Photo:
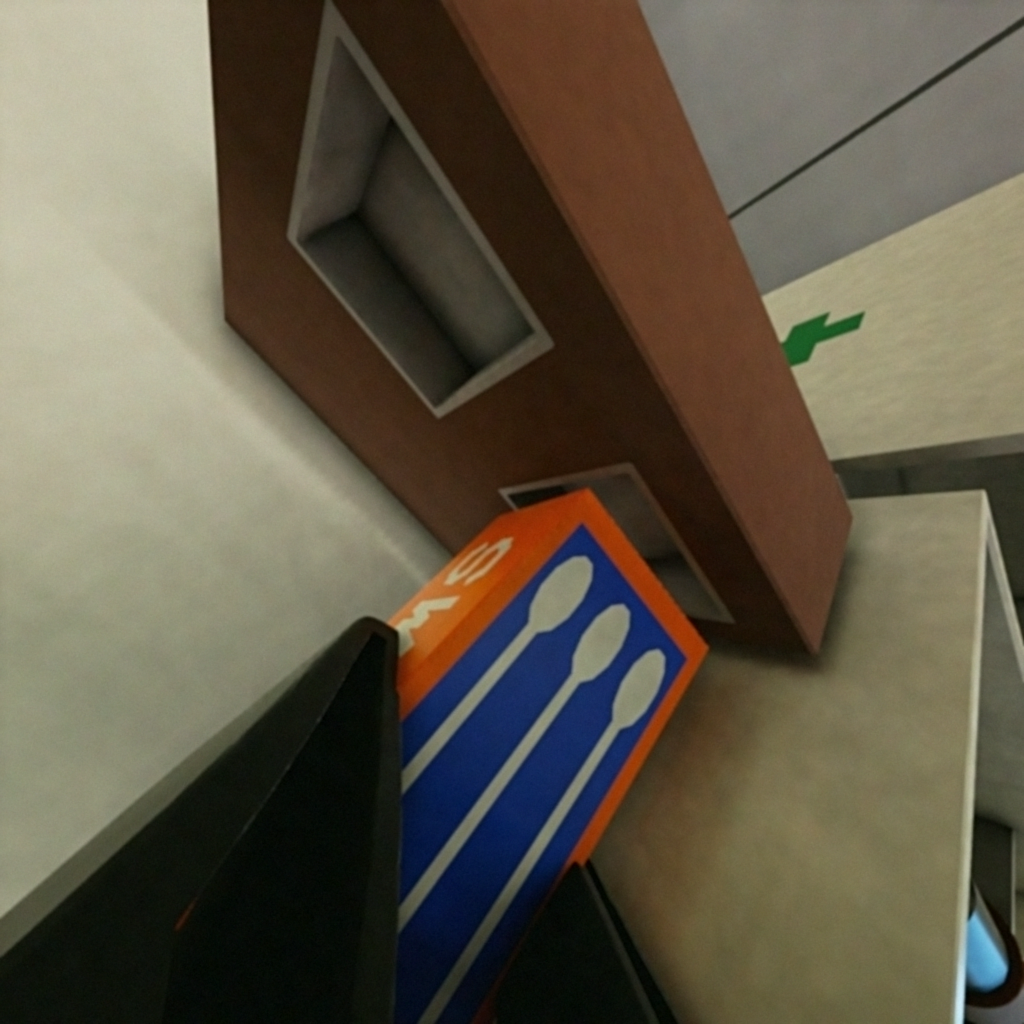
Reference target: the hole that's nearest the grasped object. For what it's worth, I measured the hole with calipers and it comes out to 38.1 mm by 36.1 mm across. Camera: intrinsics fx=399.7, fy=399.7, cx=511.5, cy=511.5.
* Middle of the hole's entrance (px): x=604, y=550
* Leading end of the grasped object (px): x=590, y=572
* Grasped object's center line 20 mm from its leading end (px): x=526, y=648
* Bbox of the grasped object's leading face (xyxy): [499, 486, 710, 648]
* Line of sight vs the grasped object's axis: 63.9 deg
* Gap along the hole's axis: 8 mm
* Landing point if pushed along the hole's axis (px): x=608, y=543
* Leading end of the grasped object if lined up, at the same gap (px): x=587, y=578

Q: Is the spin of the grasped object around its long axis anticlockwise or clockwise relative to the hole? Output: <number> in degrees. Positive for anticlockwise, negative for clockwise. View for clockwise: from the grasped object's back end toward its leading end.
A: 8.6

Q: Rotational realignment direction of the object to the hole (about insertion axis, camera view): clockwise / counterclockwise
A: clockwise

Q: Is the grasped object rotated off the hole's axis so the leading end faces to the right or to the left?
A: Right

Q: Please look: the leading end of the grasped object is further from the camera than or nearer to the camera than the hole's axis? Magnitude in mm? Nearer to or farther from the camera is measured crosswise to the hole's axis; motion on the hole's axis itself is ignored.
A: 3 mm nearer

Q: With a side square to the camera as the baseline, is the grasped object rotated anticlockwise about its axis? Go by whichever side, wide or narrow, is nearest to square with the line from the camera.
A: No
